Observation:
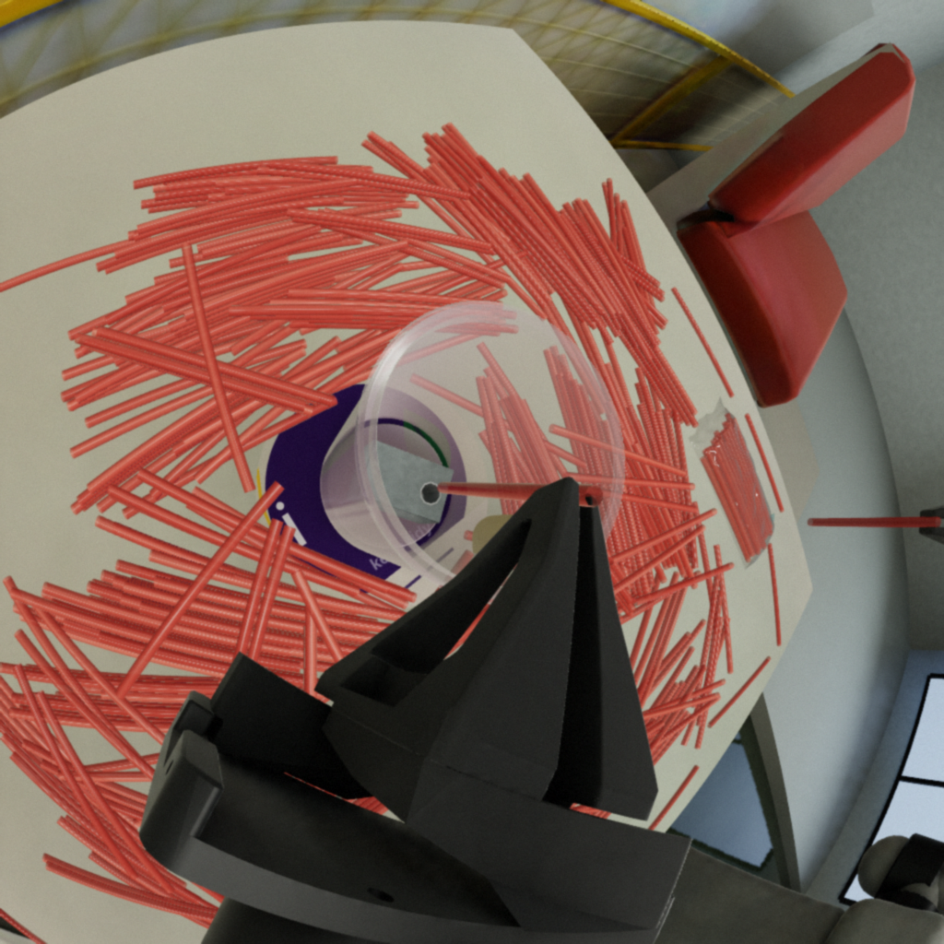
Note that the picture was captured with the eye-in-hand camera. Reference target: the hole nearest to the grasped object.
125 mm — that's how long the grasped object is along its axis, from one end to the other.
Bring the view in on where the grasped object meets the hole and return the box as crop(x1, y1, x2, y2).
crop(400, 430, 500, 530)
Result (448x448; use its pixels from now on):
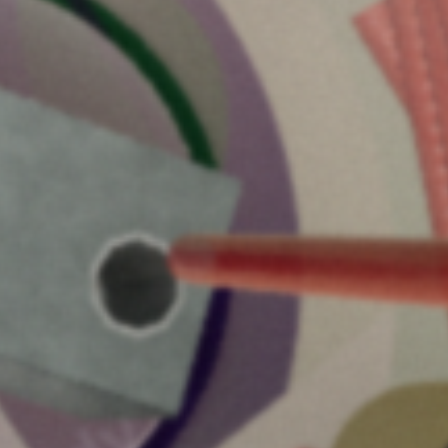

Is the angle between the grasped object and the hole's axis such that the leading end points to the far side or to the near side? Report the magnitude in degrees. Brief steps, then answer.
If it were straight, the grasped object would be seen about 24° from end-on
It's seen about 17° from end-on
Its back end leans 24 - 17 = 7° to the near side, so its leading end points to the far side
Answer: Far side, 7°

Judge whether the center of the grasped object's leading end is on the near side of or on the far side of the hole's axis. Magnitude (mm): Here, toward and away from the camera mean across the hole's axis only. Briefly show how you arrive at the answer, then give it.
Leading end at [191, 258], hole at [137, 284]
Gap along the axis ≈ 1.8 mm
Pushed straight in, it lands at [184, 259]
Its miss has a component of 51.3 px to the far side
Scale that way ≈ 8.37 px/mm
Offset = 51.3 / 8.37 = 6.1 mm
Answer: Far side, 6.1 mm

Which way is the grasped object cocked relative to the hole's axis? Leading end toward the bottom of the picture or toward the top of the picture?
Up

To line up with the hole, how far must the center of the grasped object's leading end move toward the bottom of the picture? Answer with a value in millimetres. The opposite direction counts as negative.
1.6

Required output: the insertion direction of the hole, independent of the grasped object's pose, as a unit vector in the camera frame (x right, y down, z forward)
[-0.46, 0.12, 0.88]

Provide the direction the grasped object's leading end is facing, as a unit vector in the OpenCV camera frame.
[-0.36, 0.01, 0.93]

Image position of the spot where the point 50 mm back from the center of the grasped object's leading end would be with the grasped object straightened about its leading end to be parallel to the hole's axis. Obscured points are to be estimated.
[417, 207]
